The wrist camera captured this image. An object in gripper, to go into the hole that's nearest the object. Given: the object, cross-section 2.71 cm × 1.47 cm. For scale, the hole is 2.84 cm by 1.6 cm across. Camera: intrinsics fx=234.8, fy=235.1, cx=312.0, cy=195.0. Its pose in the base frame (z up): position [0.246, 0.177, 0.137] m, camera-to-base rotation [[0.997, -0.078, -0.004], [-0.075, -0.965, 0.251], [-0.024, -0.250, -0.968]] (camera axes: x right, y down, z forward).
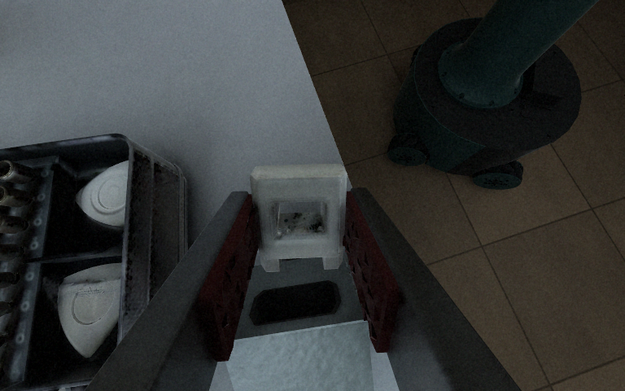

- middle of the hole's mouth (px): [295, 300]
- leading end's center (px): [302, 262]
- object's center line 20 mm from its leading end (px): [300, 210]
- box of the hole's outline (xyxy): [253, 282, 337, 323]
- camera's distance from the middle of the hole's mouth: 9.0 cm
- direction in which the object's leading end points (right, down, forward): [0.02, 0.92, 0.39]
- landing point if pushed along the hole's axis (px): [307, 295]
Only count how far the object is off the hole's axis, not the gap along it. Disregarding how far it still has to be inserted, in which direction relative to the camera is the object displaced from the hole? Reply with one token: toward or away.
away
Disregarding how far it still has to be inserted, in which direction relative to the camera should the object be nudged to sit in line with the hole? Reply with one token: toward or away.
toward
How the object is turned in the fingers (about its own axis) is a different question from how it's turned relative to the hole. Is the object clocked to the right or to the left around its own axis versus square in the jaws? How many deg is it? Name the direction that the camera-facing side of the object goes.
0°
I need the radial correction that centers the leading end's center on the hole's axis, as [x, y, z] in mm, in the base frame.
[-4.3, -1.1, 1.4]
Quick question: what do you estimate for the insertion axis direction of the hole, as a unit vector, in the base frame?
[0.06, -0.87, -0.49]
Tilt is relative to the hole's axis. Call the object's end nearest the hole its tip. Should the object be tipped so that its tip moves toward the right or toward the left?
Its tip should move toward the right.
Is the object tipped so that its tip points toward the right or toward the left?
Its tip points toward the left.
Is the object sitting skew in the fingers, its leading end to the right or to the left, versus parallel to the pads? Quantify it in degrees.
0°
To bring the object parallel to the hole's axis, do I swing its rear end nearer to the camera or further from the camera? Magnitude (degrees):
9° further
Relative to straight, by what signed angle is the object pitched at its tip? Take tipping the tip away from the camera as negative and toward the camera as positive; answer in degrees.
-9°
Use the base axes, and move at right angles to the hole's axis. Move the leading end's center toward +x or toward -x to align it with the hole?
-x
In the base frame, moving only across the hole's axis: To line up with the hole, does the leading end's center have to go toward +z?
yes
